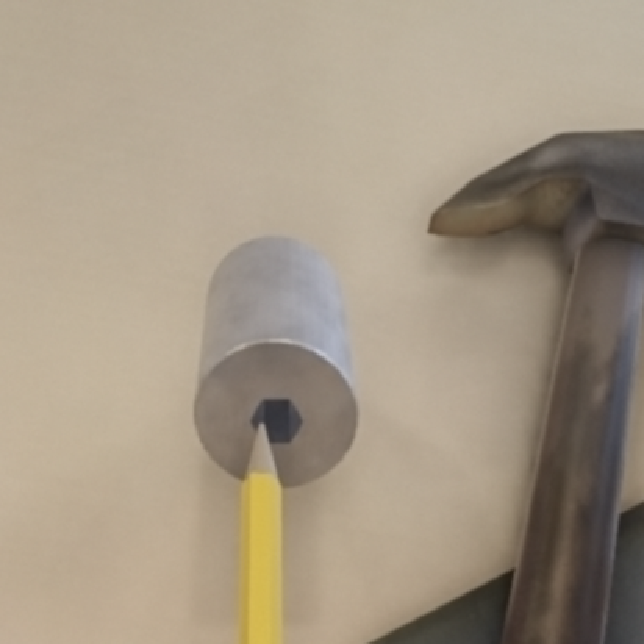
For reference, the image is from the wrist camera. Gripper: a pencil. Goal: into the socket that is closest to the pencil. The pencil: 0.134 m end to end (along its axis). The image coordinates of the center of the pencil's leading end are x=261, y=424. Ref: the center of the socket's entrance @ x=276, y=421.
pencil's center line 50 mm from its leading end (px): x=260, y=633
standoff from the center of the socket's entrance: 12.2 mm
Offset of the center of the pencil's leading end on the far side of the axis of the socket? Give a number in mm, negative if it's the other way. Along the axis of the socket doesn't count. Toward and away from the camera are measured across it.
-7.0
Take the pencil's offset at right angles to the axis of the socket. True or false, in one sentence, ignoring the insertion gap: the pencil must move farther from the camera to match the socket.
True, it must move farther from the camera.
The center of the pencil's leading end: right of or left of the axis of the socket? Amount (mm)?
left, 3.3 mm
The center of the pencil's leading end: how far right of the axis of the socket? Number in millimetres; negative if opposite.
-3.3
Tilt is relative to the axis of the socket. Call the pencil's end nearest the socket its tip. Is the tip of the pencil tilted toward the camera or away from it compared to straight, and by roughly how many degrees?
Toward the camera, 13°
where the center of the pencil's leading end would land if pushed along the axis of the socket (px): x=262, y=392
